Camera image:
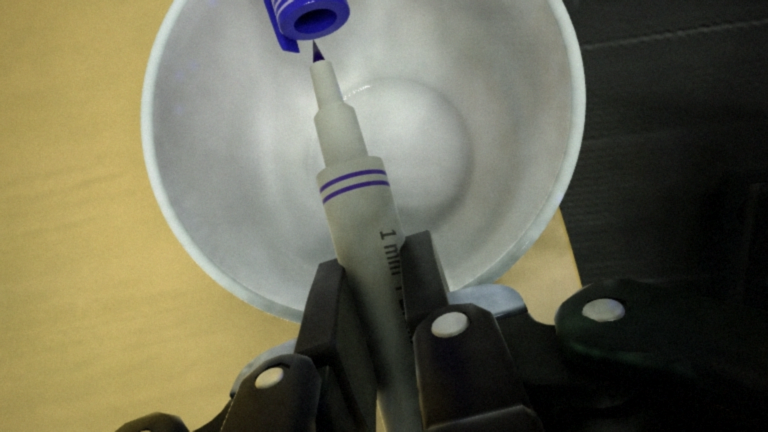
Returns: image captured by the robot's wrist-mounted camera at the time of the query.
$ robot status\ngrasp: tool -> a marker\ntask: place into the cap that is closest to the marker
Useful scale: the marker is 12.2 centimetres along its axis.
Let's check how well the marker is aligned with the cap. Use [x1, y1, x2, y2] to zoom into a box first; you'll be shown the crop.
[230, 0, 410, 180]
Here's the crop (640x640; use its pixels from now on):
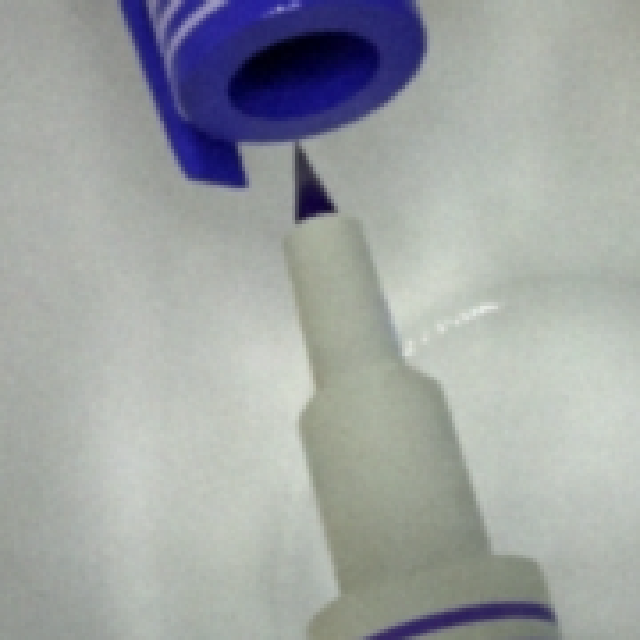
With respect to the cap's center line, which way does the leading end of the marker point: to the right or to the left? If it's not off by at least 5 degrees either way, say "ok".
ok
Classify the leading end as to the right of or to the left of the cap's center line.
Left
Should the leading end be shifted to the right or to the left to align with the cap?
Right
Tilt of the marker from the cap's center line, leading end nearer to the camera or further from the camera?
Further
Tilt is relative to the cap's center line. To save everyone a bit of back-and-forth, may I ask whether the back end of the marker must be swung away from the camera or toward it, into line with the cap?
Away
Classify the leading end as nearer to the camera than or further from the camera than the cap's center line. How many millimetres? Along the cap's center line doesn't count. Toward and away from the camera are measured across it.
2 mm nearer
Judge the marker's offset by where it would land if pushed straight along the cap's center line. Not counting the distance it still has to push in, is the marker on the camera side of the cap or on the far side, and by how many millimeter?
On the camera side, 2 mm.
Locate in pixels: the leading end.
(293, 134)
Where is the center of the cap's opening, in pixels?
(304, 76)
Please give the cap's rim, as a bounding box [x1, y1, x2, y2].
[227, 31, 380, 119]
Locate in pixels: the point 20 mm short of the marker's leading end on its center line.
(367, 396)
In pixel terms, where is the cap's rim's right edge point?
(379, 54)
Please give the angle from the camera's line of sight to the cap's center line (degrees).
62
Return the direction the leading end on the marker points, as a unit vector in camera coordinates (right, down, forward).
[-0.27, -0.94, 0.20]
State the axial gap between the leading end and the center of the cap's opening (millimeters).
5
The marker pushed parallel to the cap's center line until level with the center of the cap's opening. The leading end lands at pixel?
(274, 71)
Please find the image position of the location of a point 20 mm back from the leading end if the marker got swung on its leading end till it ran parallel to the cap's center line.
(376, 405)
